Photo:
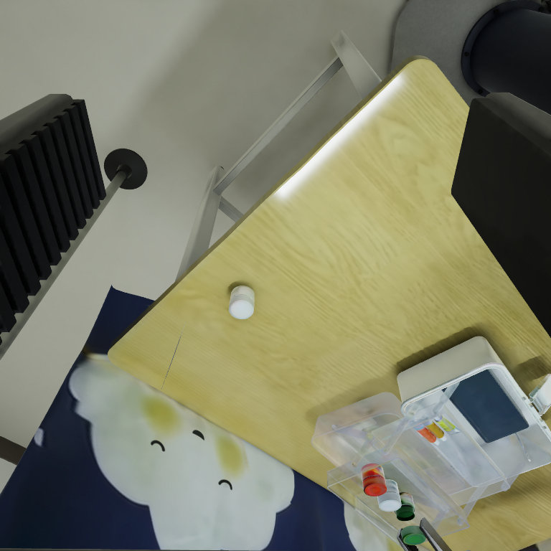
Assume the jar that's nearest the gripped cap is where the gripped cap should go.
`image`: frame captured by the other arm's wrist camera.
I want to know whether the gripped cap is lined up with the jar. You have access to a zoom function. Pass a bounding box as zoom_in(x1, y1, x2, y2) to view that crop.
zoom_in(350, 451, 450, 551)
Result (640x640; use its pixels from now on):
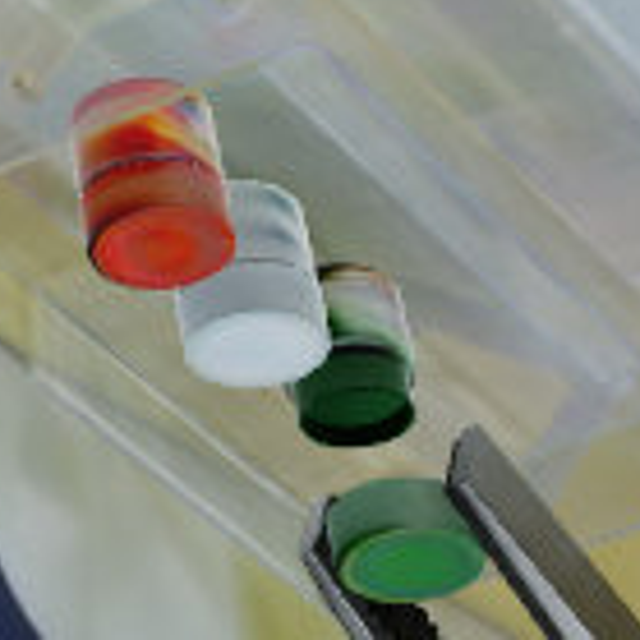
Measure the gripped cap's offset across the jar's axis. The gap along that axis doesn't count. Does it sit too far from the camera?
No.
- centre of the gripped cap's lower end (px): [399, 514]
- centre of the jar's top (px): [357, 418]
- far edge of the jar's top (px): [364, 448]
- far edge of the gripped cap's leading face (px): [408, 551]
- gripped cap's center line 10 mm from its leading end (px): [409, 559]
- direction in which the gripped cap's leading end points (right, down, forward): [0.02, -0.56, 0.83]
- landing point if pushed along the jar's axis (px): [371, 387]
